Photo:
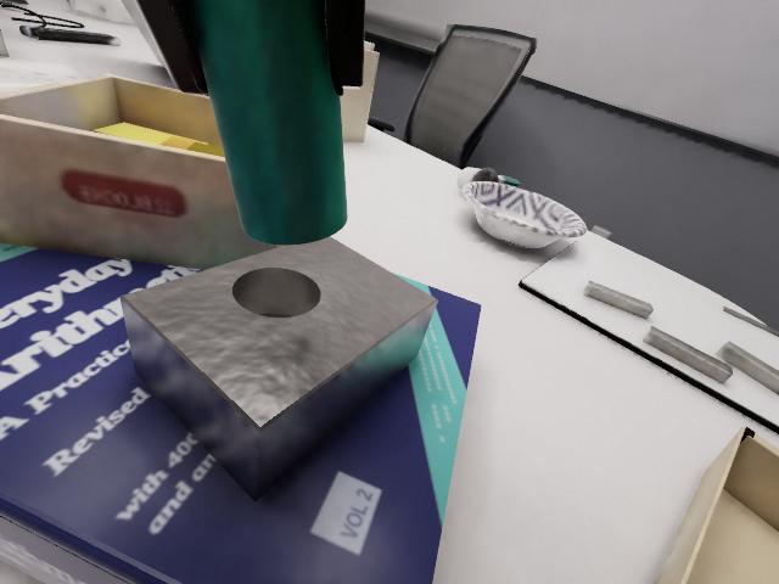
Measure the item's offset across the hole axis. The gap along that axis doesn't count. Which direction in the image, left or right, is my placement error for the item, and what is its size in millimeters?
Right, 4 mm

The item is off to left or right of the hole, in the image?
Right

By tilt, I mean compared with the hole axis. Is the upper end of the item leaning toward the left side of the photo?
Yes

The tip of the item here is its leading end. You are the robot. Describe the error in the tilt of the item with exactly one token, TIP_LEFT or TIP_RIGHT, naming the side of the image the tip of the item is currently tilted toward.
TIP_RIGHT

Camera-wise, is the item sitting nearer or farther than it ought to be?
nearer

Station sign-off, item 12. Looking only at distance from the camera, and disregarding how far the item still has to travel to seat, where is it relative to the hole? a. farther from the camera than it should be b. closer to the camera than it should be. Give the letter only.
b
